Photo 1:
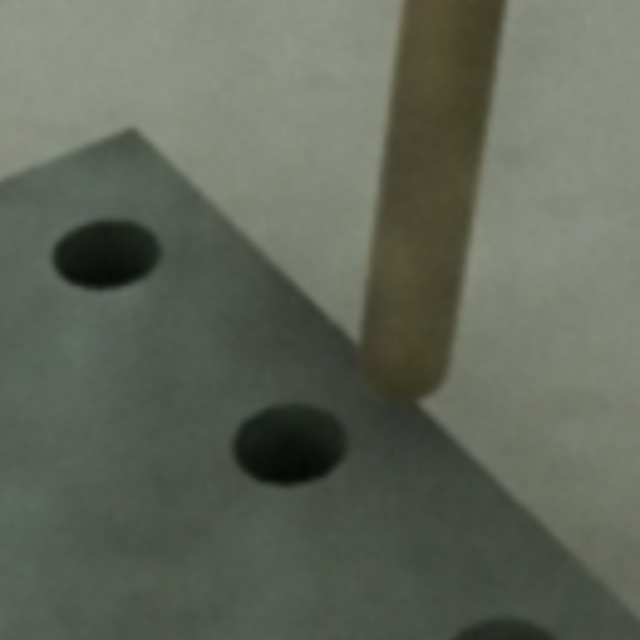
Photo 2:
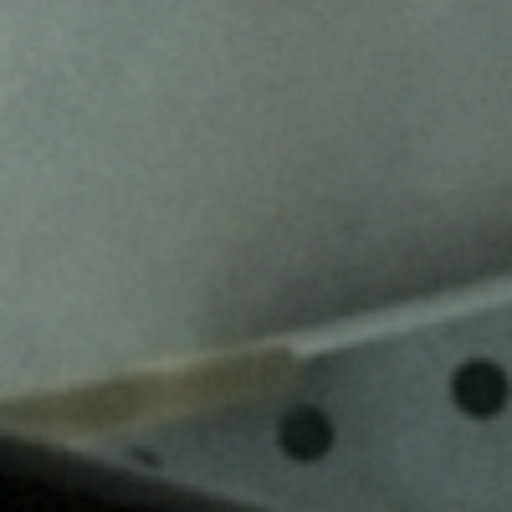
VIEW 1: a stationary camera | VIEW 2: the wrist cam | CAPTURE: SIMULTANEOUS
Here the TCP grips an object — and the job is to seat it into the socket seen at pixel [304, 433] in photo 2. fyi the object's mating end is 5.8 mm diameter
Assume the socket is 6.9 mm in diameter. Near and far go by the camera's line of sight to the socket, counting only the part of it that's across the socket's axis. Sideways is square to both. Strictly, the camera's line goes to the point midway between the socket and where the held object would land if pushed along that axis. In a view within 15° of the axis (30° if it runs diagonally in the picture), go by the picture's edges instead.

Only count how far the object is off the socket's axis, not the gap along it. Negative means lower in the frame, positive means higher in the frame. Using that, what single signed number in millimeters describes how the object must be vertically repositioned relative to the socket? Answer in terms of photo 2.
-8.2 mm

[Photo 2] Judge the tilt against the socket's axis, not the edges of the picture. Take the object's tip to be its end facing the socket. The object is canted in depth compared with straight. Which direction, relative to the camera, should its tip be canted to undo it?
Toward the camera

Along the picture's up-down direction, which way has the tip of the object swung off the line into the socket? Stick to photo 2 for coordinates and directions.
Downward

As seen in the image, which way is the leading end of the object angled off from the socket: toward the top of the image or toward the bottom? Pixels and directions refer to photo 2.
bottom

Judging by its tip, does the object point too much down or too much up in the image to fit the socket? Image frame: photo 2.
down
